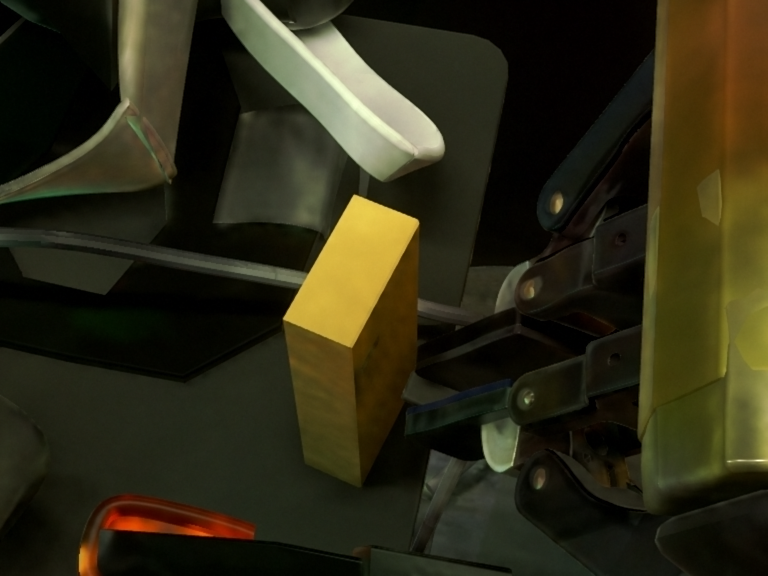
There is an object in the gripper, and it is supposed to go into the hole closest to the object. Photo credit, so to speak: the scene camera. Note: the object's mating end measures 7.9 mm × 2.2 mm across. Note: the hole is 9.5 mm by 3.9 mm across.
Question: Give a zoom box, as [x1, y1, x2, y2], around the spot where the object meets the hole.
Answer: [330, 290, 460, 420]
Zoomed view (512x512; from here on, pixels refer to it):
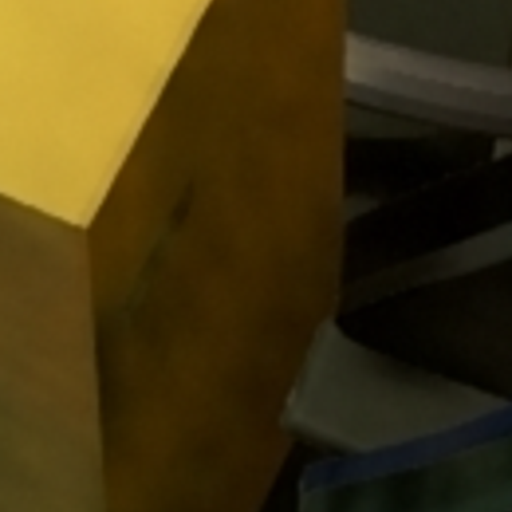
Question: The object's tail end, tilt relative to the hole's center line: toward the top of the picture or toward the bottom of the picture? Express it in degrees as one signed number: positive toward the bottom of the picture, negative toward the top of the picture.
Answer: 2
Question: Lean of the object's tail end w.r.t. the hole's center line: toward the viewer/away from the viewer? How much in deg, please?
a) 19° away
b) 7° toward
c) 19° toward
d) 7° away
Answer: a
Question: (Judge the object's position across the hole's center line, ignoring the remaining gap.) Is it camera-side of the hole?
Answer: No.
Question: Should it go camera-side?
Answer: Yes.
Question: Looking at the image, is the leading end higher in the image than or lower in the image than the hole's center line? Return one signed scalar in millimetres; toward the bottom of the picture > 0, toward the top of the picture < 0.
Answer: 3.1
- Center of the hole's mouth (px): [158, 252]
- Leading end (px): [302, 369]
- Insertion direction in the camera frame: [-0.90, -0.37, 0.22]
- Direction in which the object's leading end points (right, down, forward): [-0.90, -0.42, -0.11]
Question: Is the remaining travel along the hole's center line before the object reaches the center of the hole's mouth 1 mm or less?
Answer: No
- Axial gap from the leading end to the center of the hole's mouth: 9.1 mm
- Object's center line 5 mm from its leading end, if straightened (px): [378, 401]
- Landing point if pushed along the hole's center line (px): [164, 311]
